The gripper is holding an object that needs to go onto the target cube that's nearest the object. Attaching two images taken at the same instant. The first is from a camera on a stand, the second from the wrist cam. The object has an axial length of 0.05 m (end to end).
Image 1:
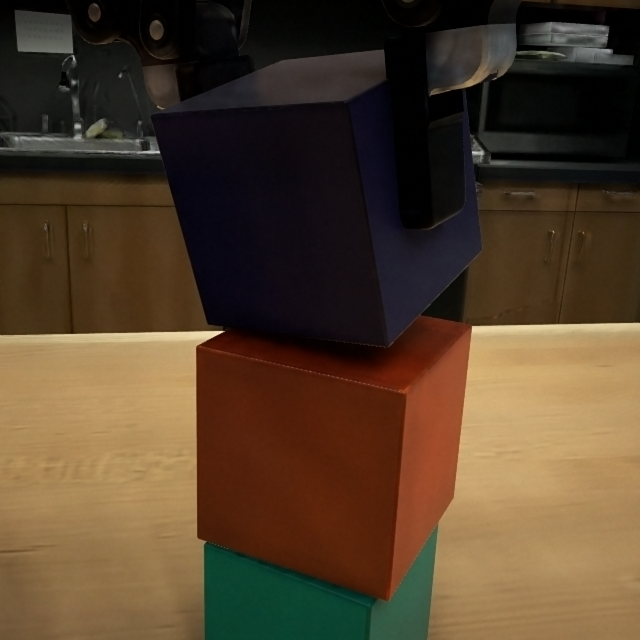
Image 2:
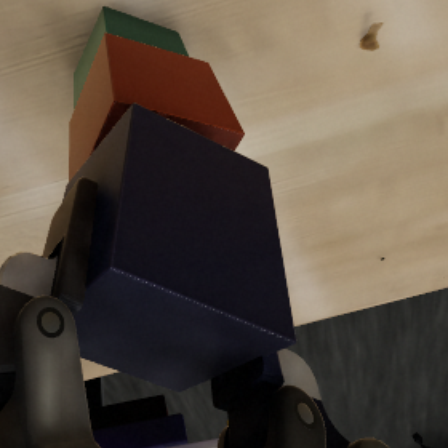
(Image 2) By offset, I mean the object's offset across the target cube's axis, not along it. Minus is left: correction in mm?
-1.9 mm
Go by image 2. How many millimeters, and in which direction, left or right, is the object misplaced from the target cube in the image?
1.9 mm, right
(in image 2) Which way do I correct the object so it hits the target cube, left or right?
left
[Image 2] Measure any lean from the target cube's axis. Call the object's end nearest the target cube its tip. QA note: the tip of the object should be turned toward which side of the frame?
Left
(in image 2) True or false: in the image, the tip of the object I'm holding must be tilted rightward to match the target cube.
False
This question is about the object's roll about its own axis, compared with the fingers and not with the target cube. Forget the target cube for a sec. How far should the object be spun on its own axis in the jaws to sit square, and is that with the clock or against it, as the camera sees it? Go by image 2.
2 degrees against the clock
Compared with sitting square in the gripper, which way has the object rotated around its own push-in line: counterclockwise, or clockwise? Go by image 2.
It has rotated clockwise, by 2 degrees.
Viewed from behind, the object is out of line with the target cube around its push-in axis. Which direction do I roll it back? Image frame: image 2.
Counterclockwise
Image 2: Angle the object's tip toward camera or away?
away
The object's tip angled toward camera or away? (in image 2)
toward
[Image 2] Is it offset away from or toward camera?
Toward
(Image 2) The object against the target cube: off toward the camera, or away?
toward the camera
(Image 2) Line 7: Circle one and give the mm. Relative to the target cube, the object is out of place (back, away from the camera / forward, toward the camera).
Forward, toward the camera, 6.6 mm
